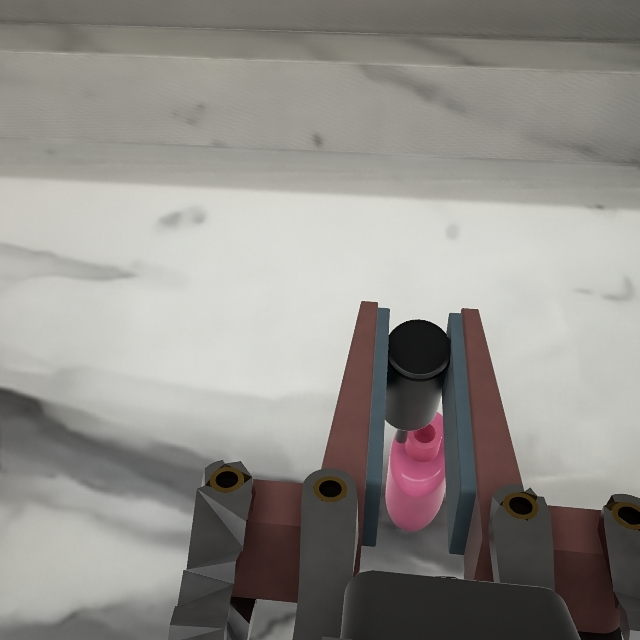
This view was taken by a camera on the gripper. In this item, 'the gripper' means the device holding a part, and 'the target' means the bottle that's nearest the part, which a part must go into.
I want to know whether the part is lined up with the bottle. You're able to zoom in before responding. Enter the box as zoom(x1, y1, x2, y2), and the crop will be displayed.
zoom(310, 360, 430, 480)
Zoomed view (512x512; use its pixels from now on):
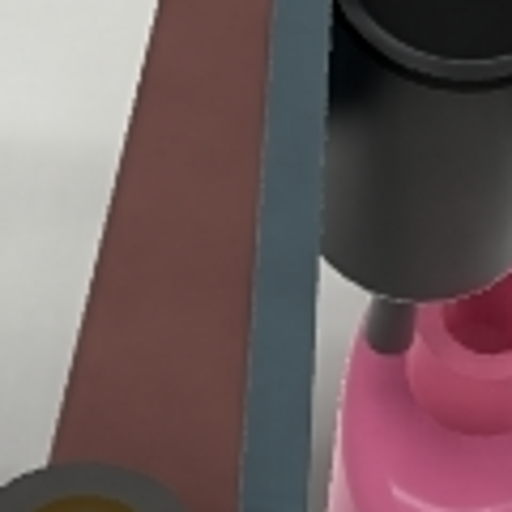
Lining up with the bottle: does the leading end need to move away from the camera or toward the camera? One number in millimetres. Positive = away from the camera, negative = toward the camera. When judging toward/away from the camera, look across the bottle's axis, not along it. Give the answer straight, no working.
+3
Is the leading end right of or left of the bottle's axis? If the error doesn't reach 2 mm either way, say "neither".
Left
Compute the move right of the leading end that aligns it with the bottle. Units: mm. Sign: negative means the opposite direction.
+7
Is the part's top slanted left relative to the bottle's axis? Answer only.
No
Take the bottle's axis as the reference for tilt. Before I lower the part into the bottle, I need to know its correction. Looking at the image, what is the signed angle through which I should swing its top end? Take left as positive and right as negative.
2°
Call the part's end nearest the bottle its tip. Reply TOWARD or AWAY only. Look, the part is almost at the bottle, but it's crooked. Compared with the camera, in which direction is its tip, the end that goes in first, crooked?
AWAY
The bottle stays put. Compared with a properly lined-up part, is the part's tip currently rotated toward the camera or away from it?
The tip is rotated 7° away from the camera.
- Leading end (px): (389, 330)
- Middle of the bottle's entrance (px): (488, 310)
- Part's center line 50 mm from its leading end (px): (436, 92)
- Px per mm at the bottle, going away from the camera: 12.1
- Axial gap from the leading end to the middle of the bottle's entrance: 1 mm
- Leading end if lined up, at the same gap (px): (489, 305)
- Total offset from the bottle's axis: 8 mm
